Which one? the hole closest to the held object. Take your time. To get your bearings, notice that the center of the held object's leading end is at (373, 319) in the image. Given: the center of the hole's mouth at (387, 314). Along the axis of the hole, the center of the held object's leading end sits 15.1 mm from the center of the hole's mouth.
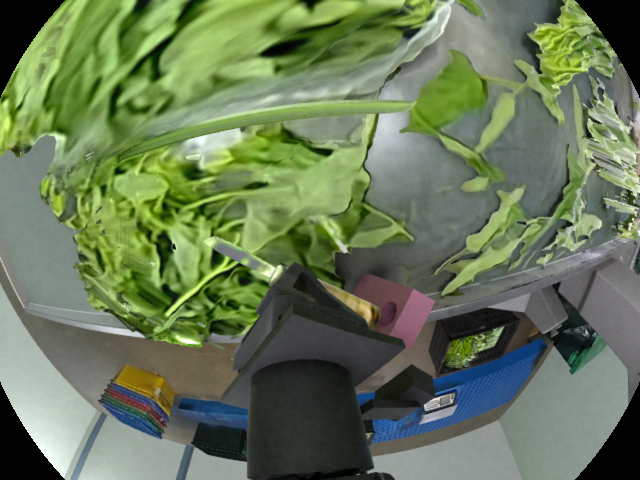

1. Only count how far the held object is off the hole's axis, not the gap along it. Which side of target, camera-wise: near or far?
Near.
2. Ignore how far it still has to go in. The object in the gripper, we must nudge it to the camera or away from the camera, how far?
Away from the camera, 5.2 mm.
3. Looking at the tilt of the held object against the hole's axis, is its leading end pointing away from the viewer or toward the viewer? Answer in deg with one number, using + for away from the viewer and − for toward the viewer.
-1
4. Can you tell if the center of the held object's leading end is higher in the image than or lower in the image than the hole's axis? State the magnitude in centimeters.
Lower, 1.04 cm
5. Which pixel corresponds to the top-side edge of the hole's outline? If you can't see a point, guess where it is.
(393, 301)
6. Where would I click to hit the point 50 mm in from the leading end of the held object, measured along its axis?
(328, 299)
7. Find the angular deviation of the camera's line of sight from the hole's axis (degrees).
56°
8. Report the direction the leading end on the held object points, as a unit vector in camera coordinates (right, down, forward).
[0.87, 0.46, 0.19]
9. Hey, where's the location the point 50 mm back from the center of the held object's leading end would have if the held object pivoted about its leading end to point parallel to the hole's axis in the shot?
(329, 299)
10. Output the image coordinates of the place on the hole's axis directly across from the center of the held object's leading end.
(375, 308)
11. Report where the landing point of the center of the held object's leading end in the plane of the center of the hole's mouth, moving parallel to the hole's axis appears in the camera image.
(385, 324)
